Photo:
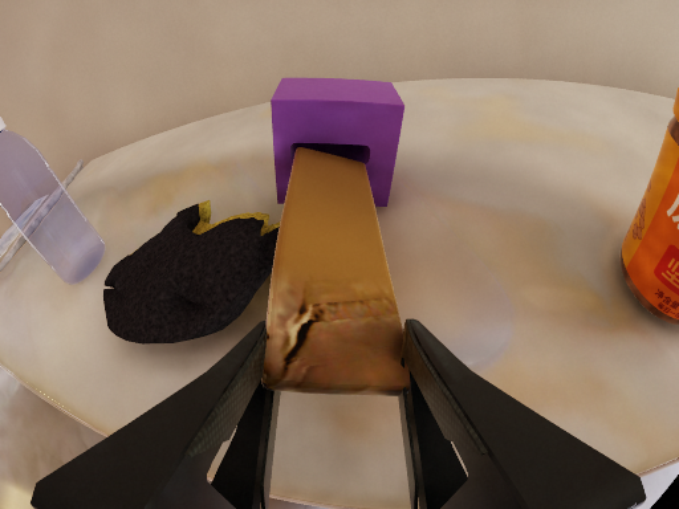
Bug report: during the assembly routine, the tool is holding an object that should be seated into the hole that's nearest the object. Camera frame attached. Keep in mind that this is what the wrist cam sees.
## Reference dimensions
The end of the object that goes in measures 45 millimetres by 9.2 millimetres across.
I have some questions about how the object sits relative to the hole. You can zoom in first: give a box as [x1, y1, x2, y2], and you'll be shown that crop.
[120, 119, 510, 509]
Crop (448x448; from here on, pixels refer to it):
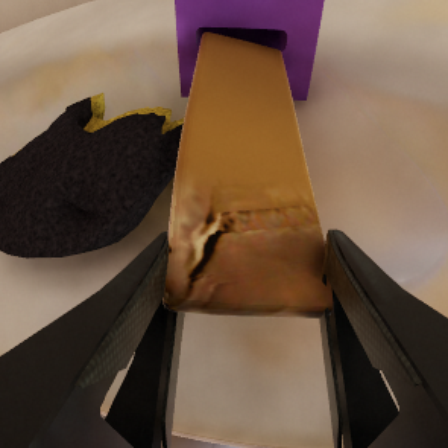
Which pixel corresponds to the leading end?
[241, 45]
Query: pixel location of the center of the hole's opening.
[241, 39]
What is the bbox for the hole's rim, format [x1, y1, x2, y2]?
[195, 27, 288, 52]
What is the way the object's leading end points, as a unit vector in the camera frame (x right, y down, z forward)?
[-0.04, -0.67, 0.74]
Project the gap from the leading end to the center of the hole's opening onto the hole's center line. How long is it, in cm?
0.22 cm
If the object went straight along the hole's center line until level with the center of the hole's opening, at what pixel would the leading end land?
[241, 43]
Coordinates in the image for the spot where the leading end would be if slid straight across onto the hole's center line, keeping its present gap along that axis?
[241, 41]
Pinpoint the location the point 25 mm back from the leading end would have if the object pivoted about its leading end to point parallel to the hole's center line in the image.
[241, 70]
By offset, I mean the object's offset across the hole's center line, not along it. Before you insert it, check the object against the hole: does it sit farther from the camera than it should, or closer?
Farther
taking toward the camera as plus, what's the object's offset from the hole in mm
-2.9 mm
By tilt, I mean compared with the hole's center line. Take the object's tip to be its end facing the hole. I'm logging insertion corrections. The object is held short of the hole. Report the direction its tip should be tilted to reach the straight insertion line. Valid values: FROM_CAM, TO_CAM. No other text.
TO_CAM
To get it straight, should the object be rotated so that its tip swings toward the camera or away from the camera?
Toward the camera
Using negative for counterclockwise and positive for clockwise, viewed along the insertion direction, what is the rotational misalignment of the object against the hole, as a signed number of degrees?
+14°
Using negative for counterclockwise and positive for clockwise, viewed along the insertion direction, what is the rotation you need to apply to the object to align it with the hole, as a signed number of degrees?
-14°
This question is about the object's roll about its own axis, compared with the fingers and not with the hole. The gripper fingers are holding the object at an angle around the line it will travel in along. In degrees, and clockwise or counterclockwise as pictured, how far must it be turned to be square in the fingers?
17 degrees, counterclockwise
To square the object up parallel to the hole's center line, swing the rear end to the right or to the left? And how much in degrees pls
1° left
